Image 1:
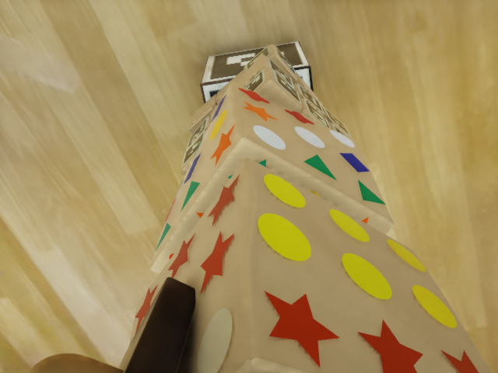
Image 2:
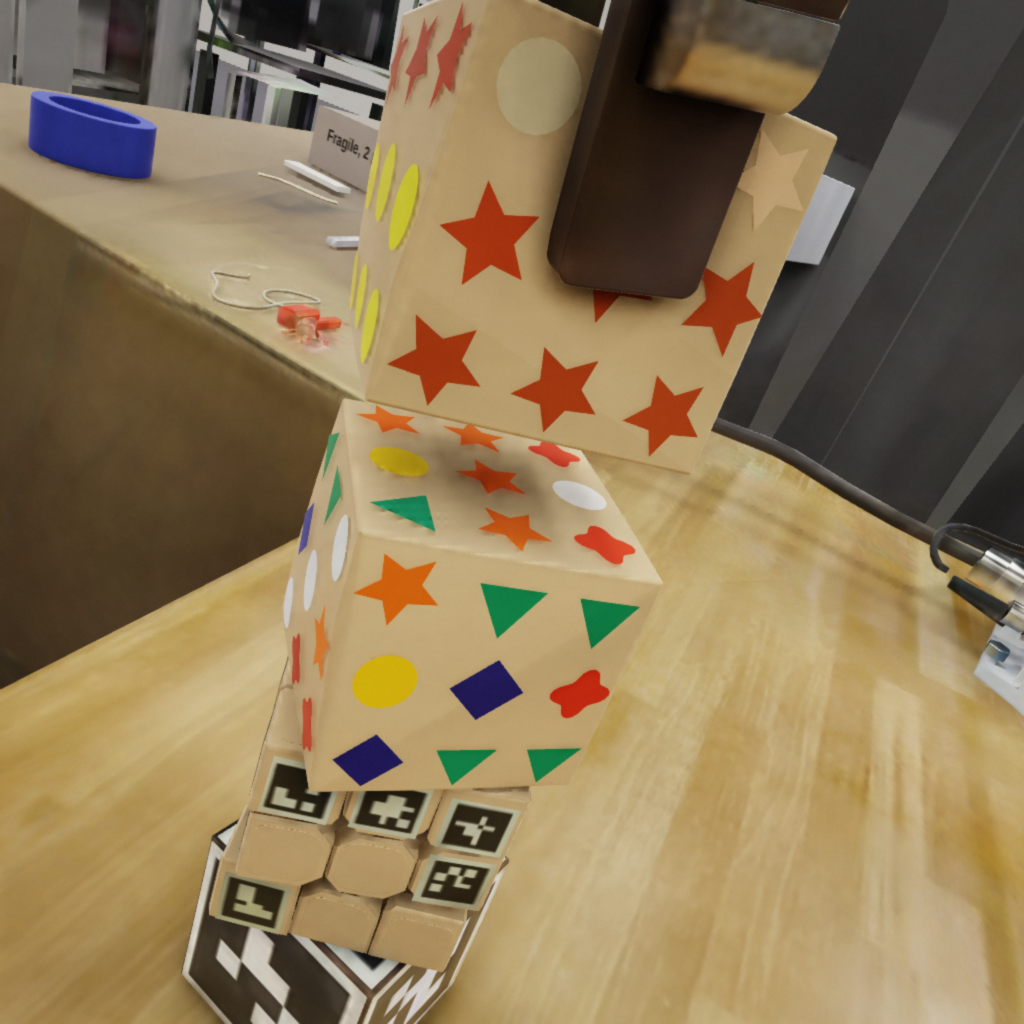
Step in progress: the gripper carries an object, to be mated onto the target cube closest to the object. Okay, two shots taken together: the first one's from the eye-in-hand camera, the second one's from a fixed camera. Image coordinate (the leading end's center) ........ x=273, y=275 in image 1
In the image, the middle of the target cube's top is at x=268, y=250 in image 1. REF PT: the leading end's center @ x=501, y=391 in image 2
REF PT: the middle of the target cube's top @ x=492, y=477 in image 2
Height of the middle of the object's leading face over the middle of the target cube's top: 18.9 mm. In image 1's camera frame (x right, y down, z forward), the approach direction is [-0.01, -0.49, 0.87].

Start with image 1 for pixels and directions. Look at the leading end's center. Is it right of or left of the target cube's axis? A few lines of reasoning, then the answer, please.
Leading end at x=273, y=275, target cube at x=268, y=250
Gap along the axis ≈ 18.9 mm
Pushed straight on, it lands at x=270, y=236
Its miss has a component of 2.8 px right
Scale that way ≈ 3.2 px/mm
Offset = 2.8 / 3.2 = 0.9 mm
=> right
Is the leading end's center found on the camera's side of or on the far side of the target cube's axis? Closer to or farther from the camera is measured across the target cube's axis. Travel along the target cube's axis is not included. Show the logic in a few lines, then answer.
Image 1: leading end at x=273, y=275, target cube at x=268, y=250
Image 2: leading end at x=501, y=391, target cube at x=492, y=477
Let g be the gap along the axis, d the offset away from image 1's camera, and s the offset to the right in image 1
s ≈ 0.9 mm
In image 1 it looks 7.1 mm out along the axis: 0.6 g + 0.8 d = 7.1
In image 2 it looks 15.7 mm out along the axis: 0.91 g + 0.34 d + 0.22 s = 15.7
Solving: g = 19.1 mm, d = -5.4 mm
=> camera's side
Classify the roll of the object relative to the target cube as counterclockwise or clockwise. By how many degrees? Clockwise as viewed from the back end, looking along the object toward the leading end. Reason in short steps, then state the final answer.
Across its leading end, its midline runs from x=185, y=235 to x=350, y=311
Matched to the target cube, that would run from x=184, y=236 to x=351, y=310
So it's rolled about 1° clockwise
=> 1° clockwise
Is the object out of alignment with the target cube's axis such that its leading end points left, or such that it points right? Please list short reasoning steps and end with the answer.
Leading end at x=273, y=275
30 mm back along its center line: x=289, y=368
If it were straight, that would be at x=281, y=364
The difference has a component of 7.7 px right
At about 4.52 px/mm, that's 7.7 / 4.52 = 1.7 mm
Its back end leans asin(1.7 / 30) = 3° that way, so its leading end points left
=> left
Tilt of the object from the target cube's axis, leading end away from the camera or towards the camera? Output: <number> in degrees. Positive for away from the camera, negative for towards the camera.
-3
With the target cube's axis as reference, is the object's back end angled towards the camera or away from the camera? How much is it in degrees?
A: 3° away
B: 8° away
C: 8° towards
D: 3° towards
A
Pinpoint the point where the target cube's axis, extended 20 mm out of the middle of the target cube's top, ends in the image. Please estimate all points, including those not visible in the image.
x=272, y=293
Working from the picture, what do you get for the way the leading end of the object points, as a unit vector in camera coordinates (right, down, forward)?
[-0.07, -0.53, 0.85]
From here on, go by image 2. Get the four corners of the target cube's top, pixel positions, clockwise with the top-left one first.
x=344, y=392, x=580, y=443, x=668, y=579, x=360, y=529
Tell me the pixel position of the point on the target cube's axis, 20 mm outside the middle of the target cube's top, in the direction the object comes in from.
x=524, y=386
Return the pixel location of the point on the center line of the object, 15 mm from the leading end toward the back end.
x=526, y=312
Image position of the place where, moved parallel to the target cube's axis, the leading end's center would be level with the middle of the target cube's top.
x=471, y=479
